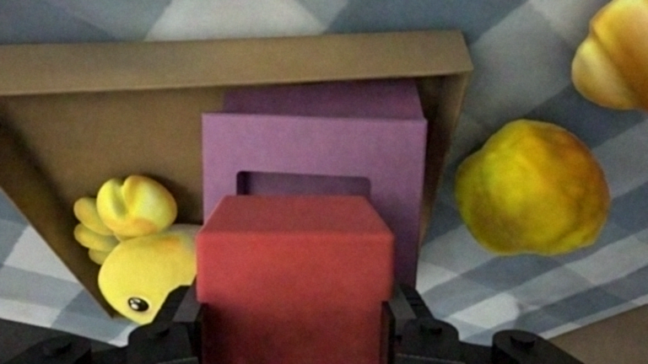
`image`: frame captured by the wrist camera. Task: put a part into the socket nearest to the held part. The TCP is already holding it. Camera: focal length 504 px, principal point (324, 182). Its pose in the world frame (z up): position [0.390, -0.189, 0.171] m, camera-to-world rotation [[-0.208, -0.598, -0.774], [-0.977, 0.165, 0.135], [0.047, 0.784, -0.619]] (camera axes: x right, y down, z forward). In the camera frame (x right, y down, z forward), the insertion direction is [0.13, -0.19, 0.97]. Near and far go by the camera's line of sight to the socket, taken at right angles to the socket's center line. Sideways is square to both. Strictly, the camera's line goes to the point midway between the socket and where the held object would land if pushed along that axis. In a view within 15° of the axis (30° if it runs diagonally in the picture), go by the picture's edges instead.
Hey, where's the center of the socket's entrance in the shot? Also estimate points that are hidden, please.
(301, 240)
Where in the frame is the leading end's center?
(293, 264)
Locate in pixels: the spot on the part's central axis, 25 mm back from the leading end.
(294, 292)
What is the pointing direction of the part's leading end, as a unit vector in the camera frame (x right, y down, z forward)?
[-0.07, -0.18, 0.98]
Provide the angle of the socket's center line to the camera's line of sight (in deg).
20.2
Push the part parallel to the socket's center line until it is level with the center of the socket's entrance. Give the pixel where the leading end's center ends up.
(301, 250)
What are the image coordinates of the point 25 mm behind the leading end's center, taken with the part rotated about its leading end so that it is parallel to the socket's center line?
(277, 293)
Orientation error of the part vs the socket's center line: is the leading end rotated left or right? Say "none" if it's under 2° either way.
Left
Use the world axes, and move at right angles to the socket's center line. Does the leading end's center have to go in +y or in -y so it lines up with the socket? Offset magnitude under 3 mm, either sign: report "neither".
neither
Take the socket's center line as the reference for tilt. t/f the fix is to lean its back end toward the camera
false
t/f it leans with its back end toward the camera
true
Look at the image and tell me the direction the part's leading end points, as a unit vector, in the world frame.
[-0.64, 0.17, -0.75]
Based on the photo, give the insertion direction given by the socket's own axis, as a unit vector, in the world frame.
[-0.67, -0.03, -0.74]
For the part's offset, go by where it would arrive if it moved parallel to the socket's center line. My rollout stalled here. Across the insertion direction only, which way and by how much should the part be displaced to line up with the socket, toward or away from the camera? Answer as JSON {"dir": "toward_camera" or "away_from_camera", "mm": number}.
{"dir": "toward_camera", "mm": 3.4}
